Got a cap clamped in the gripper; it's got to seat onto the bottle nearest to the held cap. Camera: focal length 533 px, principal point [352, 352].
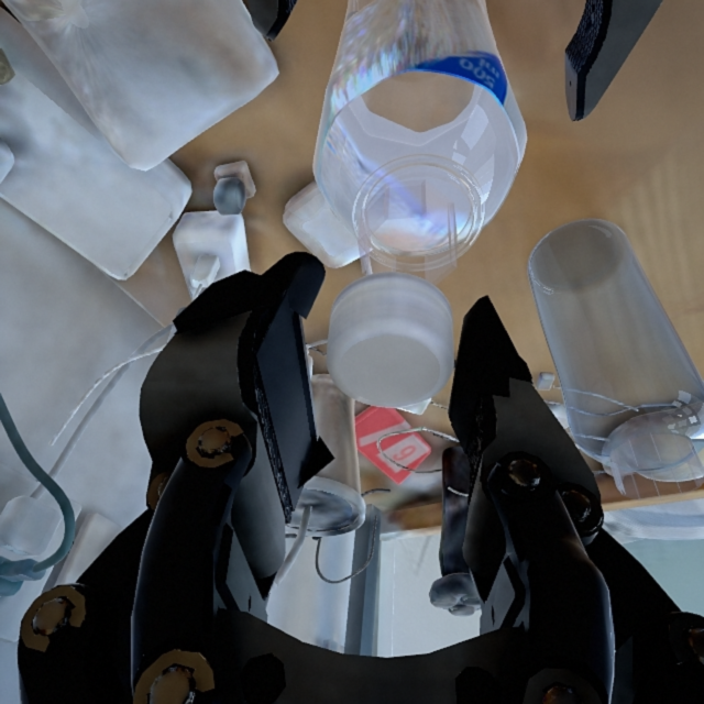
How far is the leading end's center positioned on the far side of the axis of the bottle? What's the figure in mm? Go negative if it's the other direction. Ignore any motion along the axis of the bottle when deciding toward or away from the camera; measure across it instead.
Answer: 14.4
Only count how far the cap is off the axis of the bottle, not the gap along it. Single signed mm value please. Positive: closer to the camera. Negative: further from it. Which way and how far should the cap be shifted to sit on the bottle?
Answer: 14.4
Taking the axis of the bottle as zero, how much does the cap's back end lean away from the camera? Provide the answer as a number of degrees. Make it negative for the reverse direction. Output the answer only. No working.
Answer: -0.7
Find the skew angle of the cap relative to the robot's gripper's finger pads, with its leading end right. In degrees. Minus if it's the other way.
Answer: 0.4
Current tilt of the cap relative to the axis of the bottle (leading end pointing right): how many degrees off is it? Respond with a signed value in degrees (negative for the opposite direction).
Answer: -0.2
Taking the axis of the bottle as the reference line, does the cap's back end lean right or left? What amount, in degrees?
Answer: 0.2 degrees right
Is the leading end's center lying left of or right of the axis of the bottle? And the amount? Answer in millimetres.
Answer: 3.7 mm left
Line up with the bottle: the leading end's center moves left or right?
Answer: Right
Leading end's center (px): [390, 319]
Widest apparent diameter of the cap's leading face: 122 px
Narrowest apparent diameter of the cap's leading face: 89 px
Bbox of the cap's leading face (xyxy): [330, 270, 452, 360]
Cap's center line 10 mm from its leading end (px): [389, 348]
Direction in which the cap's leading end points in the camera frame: [0.07, -0.72, 0.69]
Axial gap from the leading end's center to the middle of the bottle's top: 6.7 mm
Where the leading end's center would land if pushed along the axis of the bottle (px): [391, 301]
